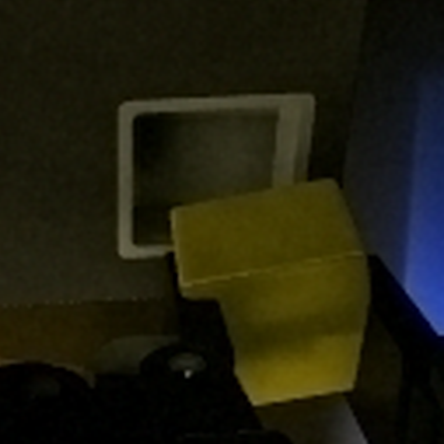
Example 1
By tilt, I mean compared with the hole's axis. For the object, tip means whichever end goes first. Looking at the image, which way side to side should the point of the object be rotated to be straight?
Left
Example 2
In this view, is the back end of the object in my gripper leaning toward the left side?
Yes
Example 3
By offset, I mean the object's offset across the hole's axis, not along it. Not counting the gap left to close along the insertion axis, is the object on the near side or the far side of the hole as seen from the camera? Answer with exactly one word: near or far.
far
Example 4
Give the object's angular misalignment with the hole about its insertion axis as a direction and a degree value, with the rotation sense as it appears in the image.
anticlockwise 12 deg
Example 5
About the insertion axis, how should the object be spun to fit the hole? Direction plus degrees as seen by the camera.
CW 12°
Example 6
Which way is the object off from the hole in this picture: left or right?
right
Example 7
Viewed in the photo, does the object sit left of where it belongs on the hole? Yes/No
No
